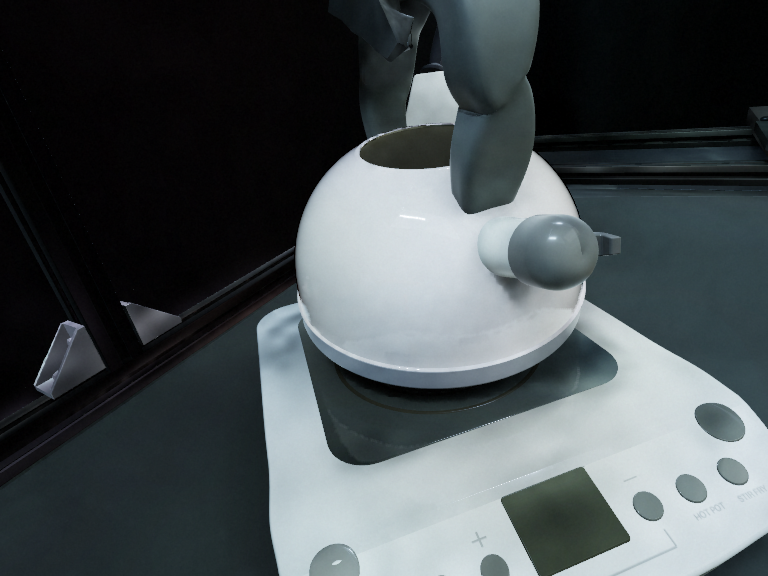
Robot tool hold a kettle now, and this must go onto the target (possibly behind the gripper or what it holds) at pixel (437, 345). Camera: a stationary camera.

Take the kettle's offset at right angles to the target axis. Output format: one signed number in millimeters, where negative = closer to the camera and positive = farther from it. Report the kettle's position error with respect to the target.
22

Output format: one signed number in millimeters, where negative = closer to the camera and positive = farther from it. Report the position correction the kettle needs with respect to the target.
-22

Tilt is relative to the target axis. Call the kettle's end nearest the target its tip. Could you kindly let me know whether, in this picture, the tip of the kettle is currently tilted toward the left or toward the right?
The tip is tilted toward the left.

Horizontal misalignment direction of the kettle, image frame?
right

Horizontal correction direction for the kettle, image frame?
left

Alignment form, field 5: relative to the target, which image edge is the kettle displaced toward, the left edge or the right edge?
Right edge

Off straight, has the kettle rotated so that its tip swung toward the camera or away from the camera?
Away from the camera

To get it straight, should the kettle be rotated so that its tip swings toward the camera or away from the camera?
Toward the camera

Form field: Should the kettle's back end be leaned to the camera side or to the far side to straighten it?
The back end should be leaned 7° to the far side.
